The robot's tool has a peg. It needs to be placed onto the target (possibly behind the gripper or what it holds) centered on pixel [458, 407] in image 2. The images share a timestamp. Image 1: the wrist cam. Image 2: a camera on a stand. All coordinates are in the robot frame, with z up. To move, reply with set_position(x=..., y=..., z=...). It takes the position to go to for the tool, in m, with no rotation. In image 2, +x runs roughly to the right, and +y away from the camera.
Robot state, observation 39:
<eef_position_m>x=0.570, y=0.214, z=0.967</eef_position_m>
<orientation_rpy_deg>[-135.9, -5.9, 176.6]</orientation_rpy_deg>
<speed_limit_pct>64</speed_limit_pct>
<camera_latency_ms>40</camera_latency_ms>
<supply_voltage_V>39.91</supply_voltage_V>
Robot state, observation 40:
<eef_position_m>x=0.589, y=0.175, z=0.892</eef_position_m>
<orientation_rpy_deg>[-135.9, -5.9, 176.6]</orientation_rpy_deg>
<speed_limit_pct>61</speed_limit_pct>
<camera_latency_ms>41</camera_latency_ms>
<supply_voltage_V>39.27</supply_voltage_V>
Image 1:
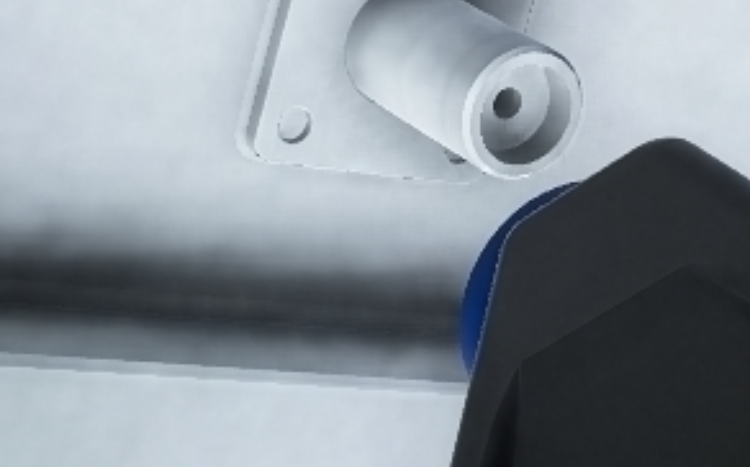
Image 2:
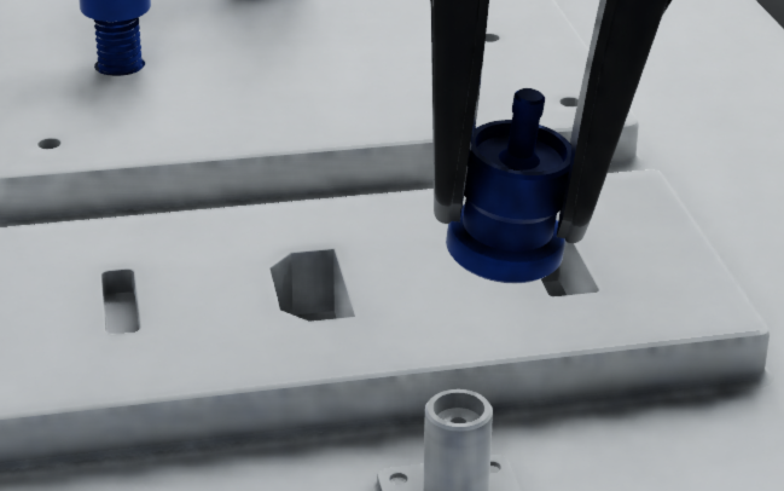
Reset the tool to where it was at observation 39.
set_position(x=0.570, y=0.214, z=0.967)

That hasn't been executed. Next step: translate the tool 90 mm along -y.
set_position(x=0.589, y=0.085, z=0.892)
